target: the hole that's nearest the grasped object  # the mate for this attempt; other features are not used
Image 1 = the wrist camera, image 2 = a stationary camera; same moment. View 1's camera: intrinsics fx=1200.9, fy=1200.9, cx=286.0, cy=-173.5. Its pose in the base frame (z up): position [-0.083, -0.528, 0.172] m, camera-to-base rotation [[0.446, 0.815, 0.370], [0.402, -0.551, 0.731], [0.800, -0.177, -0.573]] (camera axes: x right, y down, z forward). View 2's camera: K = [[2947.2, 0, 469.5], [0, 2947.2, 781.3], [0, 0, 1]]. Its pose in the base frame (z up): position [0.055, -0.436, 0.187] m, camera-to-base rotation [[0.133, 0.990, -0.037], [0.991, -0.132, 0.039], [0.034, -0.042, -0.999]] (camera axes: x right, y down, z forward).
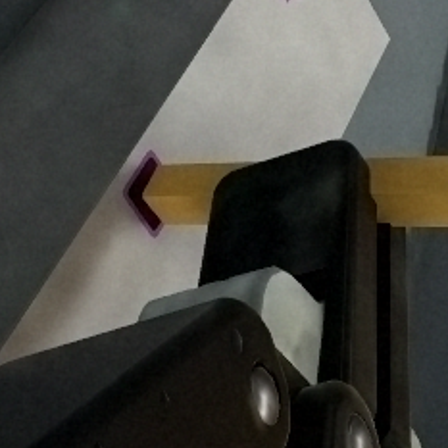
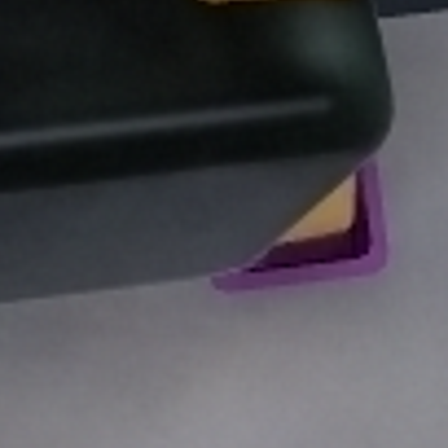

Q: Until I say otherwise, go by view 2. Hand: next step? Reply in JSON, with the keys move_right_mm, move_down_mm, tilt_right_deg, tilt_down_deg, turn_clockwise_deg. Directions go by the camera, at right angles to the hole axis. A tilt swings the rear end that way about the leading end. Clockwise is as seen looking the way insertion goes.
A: {"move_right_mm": 0.3, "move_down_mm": 0.0, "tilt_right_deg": -1, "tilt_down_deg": 0, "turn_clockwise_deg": 5}

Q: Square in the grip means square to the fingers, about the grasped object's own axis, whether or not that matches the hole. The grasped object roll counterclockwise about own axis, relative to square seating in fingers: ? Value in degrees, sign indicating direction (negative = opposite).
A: 0
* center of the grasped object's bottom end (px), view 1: (162, 194)
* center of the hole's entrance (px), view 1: (152, 193)
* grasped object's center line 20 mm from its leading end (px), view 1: (269, 193)
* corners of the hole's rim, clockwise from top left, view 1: (150, 154), (177, 194), (154, 232), (126, 193)
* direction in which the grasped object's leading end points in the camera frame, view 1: [-0.80, 0.18, 0.57]
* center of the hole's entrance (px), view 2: (287, 181)
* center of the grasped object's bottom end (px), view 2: (280, 170)
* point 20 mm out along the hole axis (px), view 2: (274, 67)
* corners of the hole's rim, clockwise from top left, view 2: (200, 106), (351, 88), (373, 256), (223, 275)
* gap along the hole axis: 2 mm
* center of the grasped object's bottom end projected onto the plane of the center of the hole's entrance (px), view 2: (281, 181)
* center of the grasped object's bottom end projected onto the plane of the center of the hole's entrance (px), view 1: (151, 194)

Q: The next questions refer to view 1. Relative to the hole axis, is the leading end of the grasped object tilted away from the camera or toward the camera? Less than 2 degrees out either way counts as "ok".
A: ok

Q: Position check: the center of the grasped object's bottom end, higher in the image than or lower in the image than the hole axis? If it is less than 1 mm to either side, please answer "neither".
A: neither
